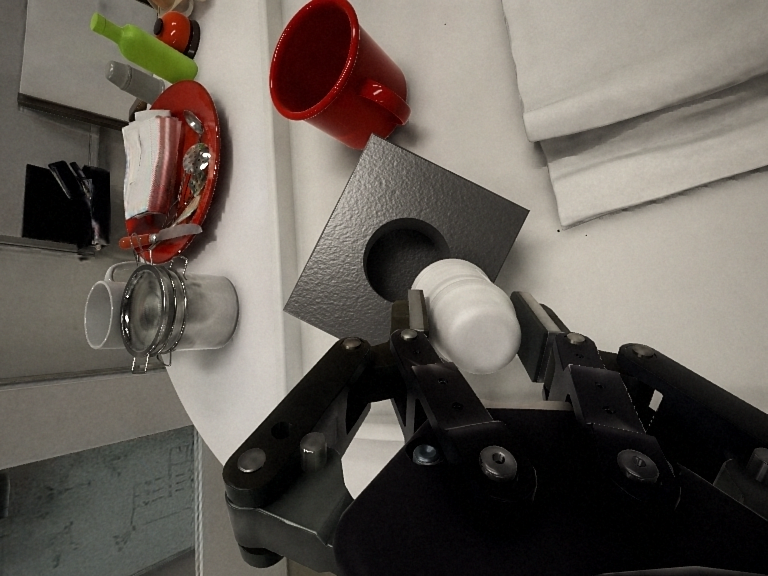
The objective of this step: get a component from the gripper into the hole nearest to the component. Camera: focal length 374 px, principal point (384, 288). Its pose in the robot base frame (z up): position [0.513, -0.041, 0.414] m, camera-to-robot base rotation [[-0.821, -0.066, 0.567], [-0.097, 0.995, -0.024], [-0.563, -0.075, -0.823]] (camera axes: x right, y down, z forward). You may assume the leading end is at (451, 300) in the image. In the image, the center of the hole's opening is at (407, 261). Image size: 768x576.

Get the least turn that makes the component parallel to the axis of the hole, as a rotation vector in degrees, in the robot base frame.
[9, 0, 6]
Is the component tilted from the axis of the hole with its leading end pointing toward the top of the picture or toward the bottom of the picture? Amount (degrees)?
Up, 11 deg
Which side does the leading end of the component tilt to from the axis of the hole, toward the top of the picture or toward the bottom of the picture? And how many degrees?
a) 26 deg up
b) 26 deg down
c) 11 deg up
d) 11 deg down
c
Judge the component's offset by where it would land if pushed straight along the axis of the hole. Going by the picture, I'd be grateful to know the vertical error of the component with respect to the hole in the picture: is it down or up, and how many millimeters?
Down, 22.0 mm
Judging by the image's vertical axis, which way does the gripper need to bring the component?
Up
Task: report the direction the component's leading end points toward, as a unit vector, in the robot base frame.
[0.56, -0.19, -0.81]
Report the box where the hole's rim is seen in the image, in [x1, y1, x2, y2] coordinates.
[363, 217, 451, 305]
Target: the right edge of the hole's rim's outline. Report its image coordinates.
(451, 261)
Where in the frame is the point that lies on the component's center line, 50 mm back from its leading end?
(470, 324)
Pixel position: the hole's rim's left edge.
(362, 261)
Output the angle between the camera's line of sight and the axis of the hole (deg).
6 deg
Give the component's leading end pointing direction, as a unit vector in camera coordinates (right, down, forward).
[0.02, -0.17, 0.99]
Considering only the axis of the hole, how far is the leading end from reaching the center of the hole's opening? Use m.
Unclear when looking along the axis: probably 0.0000 to 0.0150 m. A side view would help.
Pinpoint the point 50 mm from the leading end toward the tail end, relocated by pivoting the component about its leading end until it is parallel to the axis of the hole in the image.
(472, 302)
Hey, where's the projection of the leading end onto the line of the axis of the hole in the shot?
(407, 260)
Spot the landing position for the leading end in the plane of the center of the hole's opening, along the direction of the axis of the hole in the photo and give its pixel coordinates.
(448, 300)
